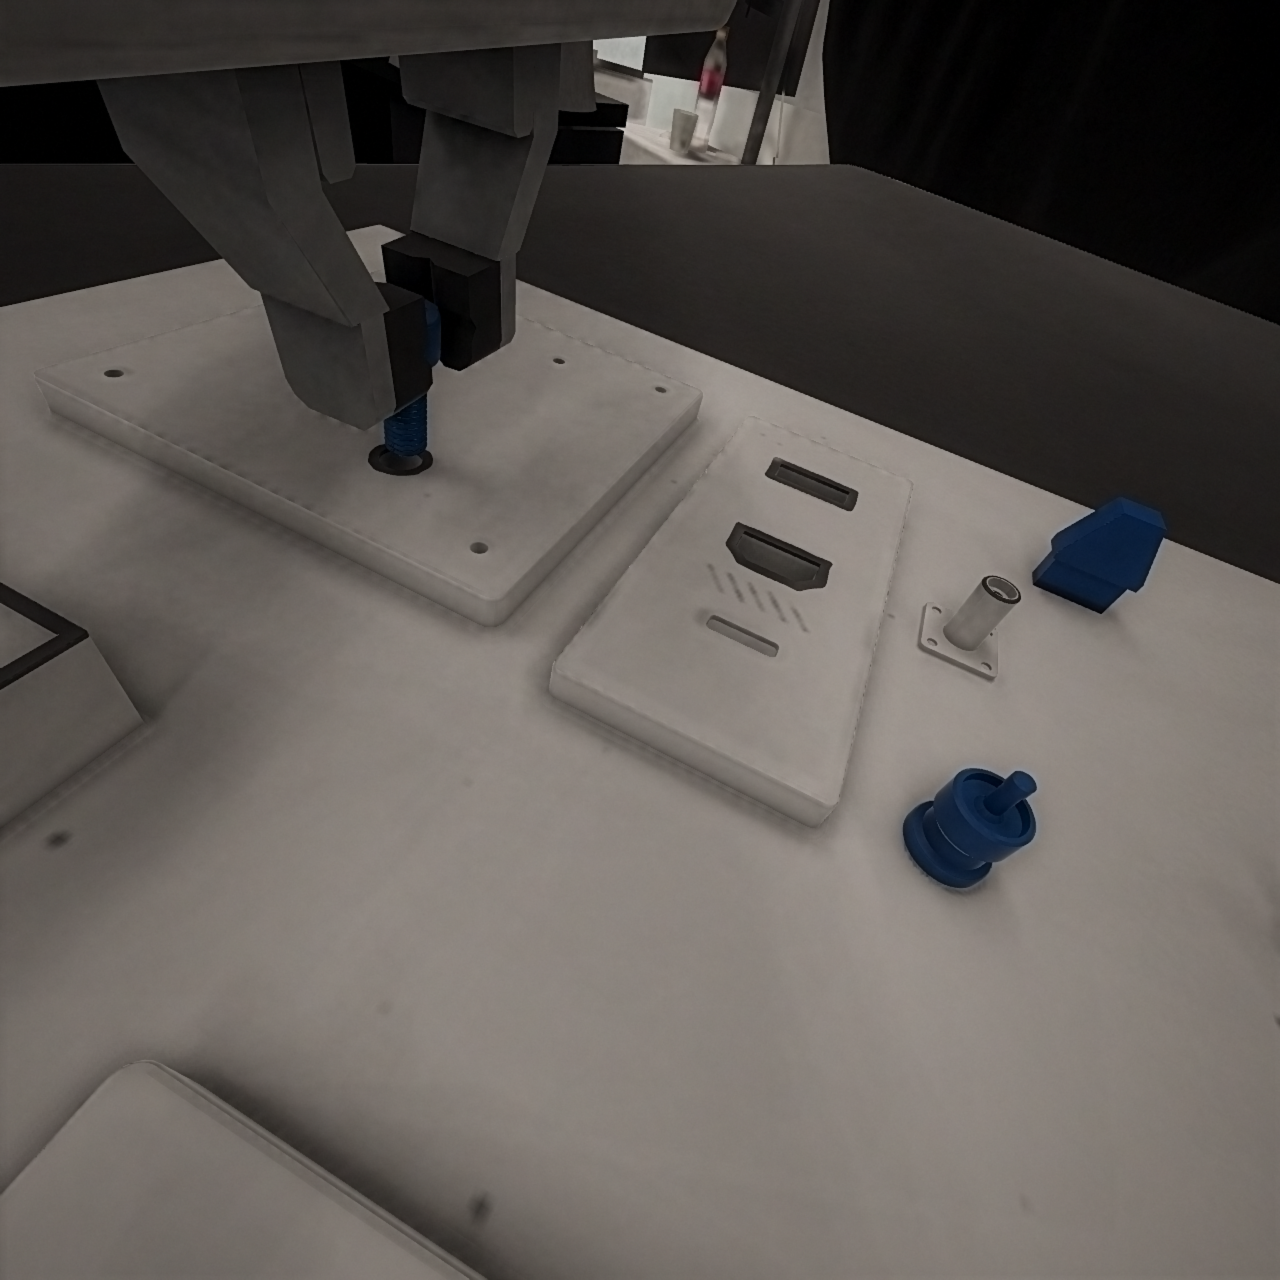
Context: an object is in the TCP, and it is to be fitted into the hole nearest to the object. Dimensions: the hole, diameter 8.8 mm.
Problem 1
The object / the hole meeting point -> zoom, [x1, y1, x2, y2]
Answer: [340, 370, 480, 510]
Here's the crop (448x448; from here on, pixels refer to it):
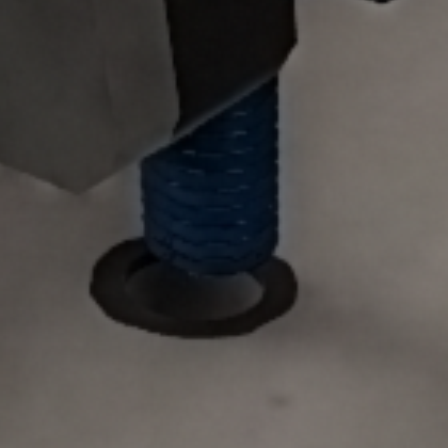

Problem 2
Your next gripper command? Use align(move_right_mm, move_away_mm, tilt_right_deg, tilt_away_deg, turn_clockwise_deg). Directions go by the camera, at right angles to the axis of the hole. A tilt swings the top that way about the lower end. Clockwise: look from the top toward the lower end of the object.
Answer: align(-1.3, 2.1, -1, 6, 0)
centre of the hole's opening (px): (194, 282)
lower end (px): (211, 241)
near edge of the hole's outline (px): (196, 321)
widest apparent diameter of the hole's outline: 142 px
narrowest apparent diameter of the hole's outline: 74 px
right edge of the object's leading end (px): (279, 245)
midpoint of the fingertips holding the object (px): (242, 32)
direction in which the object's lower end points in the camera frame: [-0.26, 0.59, 0.77]
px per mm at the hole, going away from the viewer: 8.5
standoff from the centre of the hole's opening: 4.4 mm
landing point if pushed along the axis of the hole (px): (216, 301)
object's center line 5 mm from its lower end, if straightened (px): (207, 169)
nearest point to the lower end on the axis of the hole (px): (189, 222)
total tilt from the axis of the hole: 6 degrees
